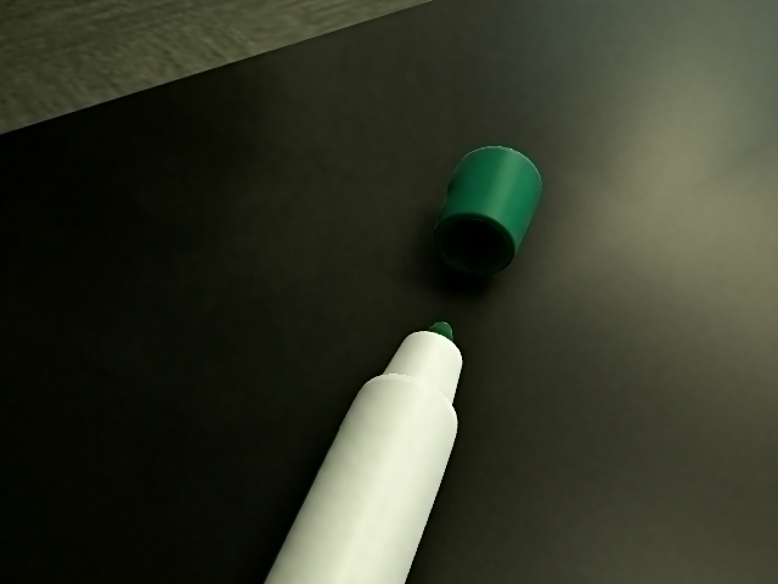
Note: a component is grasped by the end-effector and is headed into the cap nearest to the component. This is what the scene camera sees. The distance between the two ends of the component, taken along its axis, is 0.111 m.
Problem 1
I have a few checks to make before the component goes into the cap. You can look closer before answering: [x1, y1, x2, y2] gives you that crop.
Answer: [300, 204, 680, 584]
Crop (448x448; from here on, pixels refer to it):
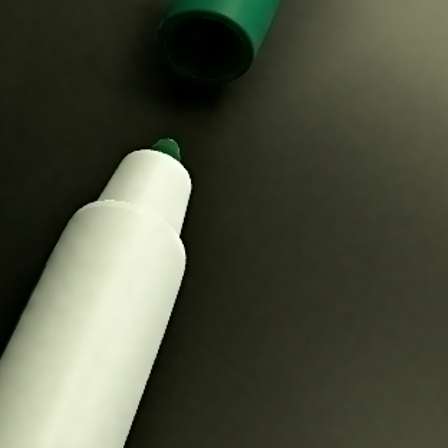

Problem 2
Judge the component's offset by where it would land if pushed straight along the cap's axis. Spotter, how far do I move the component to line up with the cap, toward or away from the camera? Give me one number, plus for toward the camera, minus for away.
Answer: +1.4 mm

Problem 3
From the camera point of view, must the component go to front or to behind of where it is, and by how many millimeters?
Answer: To front, 1.4 mm

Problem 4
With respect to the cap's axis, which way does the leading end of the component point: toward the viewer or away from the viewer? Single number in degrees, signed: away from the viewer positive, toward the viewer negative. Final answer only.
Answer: 2

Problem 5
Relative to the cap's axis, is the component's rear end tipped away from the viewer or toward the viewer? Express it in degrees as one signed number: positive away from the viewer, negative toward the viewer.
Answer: -2

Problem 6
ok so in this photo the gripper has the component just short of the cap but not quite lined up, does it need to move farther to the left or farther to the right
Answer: farther to the left

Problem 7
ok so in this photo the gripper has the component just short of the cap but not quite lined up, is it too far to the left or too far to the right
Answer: too far to the right
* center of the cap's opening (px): (204, 49)
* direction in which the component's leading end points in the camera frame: [0.32, -0.62, 0.72]
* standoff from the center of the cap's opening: 22.0 mm
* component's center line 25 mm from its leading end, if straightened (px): (117, 269)
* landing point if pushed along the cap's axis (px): (205, 56)
